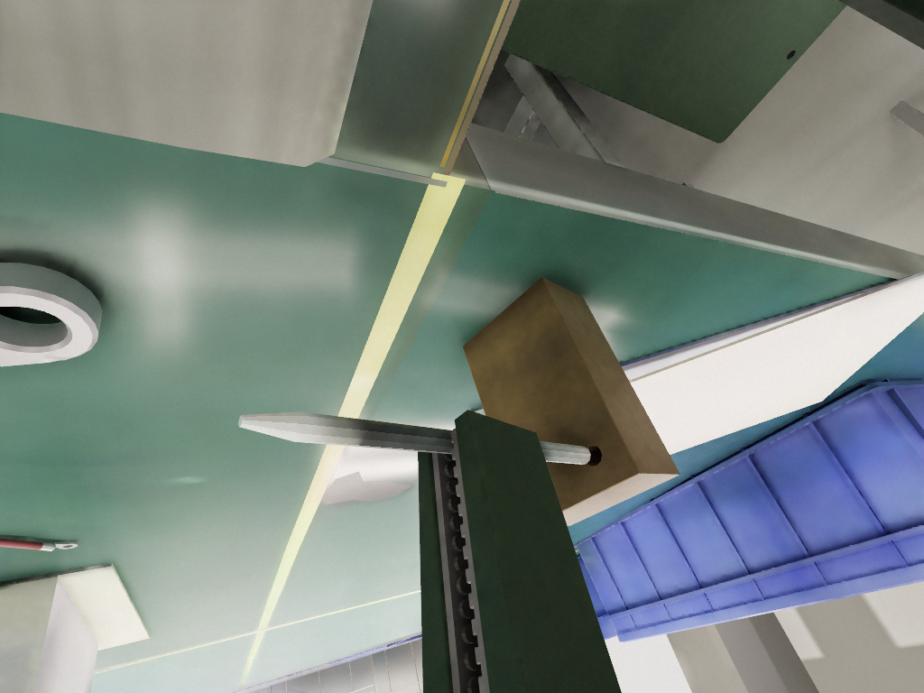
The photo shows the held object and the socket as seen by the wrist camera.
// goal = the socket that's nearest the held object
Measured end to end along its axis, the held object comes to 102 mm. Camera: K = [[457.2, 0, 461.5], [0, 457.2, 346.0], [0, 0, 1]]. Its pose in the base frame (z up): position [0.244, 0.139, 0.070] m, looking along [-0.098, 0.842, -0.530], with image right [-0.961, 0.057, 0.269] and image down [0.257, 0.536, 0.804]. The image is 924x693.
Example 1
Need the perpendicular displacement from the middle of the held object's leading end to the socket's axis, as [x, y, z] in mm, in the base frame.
[-1.4, -1.4, 0.8]
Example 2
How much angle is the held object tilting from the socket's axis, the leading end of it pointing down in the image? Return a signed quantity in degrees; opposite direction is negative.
1
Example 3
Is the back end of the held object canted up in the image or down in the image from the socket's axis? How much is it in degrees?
up, 1°
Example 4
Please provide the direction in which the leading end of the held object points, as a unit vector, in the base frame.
[-0.72, 0.69, 0.03]
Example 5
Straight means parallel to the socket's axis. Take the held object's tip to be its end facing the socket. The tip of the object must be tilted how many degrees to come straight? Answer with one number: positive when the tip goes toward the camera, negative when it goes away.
-2°
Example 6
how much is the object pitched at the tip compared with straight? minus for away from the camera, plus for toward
+2°
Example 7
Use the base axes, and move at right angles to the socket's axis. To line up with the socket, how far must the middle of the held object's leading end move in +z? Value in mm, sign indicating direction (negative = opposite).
0.8
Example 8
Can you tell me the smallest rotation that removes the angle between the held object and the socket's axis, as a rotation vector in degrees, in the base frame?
[-1, -1, -1]
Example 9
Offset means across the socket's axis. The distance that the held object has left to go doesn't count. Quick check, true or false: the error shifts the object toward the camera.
False
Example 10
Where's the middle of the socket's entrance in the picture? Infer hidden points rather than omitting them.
[592, 455]
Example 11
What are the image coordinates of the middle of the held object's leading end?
[584, 455]
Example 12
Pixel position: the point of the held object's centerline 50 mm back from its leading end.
[466, 443]
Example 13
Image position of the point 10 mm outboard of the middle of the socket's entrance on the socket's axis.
[574, 454]
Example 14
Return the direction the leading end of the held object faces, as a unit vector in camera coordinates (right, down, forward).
[0.74, 0.21, 0.64]
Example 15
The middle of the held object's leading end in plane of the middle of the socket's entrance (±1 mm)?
yes
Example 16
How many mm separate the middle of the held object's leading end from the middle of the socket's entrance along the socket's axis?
0.7 mm
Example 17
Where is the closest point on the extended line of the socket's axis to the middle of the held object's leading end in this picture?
[591, 455]
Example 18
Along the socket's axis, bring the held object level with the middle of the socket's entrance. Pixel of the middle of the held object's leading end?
[586, 455]
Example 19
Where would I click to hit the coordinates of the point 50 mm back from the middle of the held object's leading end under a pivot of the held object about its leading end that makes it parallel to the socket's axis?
[471, 447]
